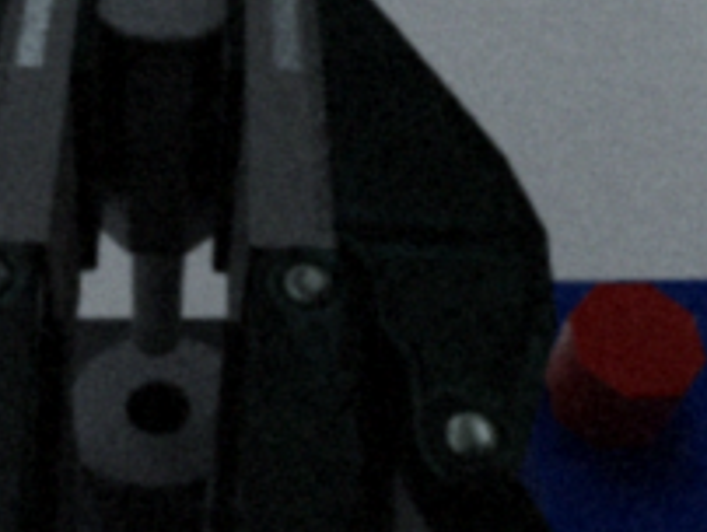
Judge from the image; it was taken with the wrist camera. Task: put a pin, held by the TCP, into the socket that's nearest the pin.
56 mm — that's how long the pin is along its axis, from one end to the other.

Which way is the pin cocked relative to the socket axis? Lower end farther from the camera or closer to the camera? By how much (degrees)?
Farther, 2°
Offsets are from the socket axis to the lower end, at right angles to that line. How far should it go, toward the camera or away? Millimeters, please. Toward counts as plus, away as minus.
+2 mm
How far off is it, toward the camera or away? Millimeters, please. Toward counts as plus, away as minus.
-2 mm
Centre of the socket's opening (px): [158, 407]
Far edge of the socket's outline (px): [157, 384]
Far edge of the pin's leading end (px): [155, 320]
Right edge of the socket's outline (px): [185, 407]
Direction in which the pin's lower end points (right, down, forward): [0.00, 0.64, 0.77]
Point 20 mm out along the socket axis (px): [156, 318]
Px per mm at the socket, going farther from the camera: 6.4
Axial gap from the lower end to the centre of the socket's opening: 13 mm
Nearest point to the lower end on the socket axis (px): [157, 353]
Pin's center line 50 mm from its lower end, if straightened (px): [149, 26]
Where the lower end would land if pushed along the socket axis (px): [157, 394]
